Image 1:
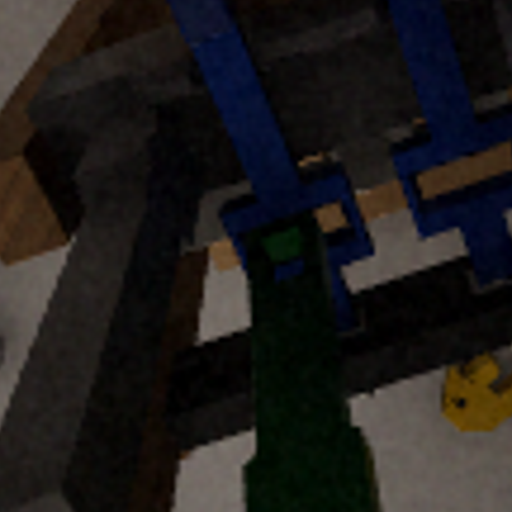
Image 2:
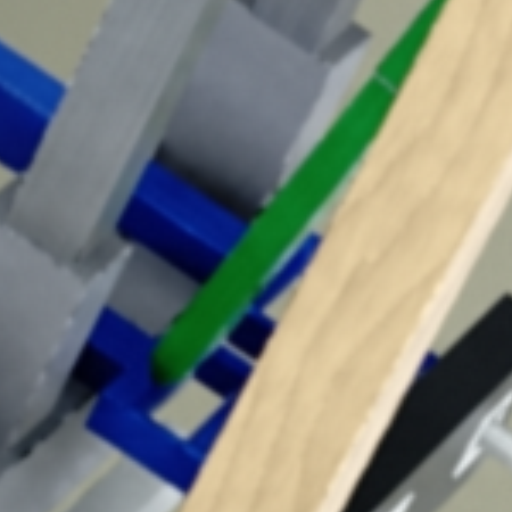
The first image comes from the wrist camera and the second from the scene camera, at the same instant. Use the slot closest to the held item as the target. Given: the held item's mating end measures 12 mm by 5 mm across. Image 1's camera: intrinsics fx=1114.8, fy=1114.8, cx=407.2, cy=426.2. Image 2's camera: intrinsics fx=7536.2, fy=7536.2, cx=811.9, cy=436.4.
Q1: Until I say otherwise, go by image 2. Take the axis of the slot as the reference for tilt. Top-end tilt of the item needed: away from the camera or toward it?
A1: The top end needs tilting 2° away from the camera.
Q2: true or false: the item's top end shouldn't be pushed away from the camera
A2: false
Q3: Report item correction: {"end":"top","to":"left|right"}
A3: {"end":"top","to":"left"}
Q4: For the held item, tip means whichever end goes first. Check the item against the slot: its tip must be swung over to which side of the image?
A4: Right
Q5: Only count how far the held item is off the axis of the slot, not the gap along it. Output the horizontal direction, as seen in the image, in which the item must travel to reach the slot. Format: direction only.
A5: right
